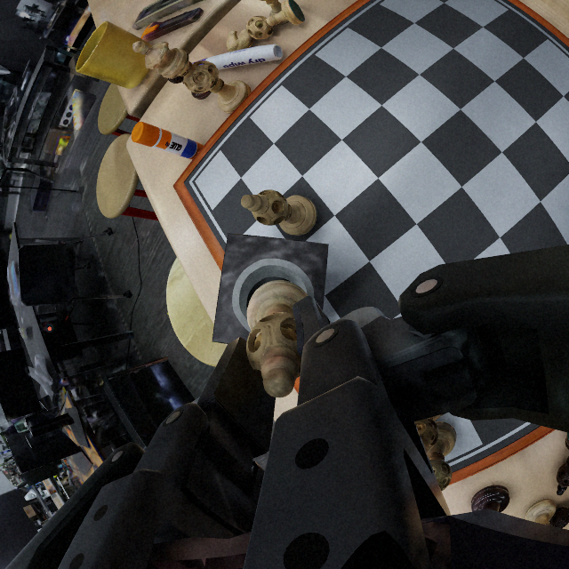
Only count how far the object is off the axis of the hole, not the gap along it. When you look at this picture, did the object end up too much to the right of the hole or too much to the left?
right
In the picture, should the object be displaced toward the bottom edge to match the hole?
No
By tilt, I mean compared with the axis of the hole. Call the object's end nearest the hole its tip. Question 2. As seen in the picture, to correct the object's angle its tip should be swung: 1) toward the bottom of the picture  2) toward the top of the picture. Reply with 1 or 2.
1
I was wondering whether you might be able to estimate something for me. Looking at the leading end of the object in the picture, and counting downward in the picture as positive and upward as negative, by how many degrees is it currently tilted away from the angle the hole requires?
-20.7°
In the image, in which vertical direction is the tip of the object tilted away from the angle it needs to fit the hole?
Up
